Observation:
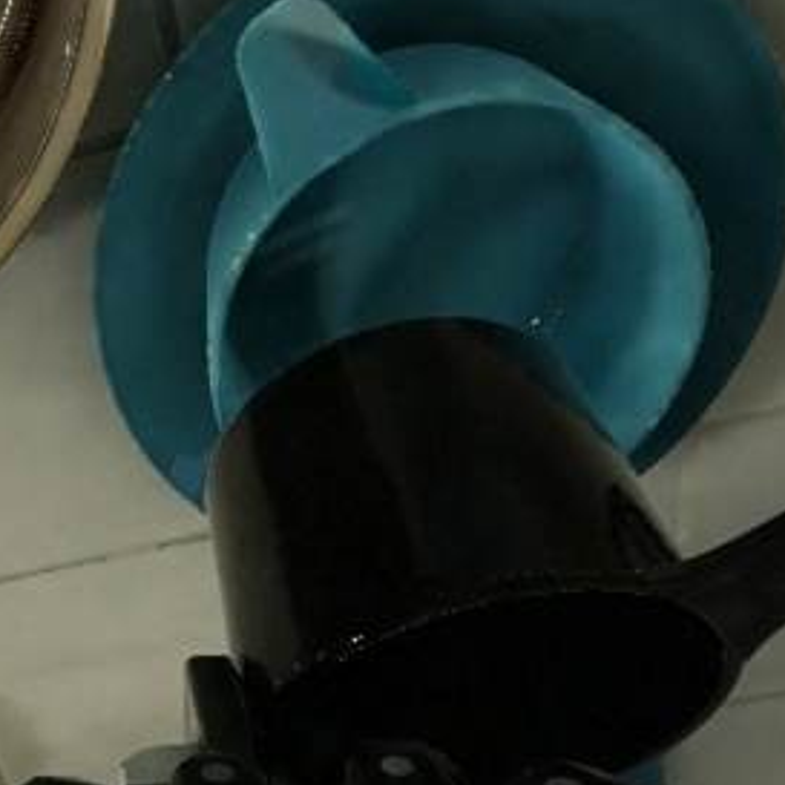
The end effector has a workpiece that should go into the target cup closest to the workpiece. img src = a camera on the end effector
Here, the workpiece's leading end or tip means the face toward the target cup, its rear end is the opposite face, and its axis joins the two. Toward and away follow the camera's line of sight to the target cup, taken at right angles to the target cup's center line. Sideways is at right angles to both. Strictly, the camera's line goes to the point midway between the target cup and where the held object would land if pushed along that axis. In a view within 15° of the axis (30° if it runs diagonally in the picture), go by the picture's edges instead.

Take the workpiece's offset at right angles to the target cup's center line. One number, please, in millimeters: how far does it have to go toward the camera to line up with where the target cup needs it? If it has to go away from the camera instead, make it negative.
+5 mm

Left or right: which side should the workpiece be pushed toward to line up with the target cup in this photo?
right

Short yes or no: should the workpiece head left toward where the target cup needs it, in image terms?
No

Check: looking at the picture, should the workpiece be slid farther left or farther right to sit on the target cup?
Farther right

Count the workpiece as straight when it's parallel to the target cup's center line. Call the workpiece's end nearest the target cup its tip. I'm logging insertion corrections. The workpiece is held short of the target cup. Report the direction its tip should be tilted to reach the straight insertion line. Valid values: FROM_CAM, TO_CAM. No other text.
FROM_CAM

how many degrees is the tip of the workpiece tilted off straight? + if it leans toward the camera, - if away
+13.9°
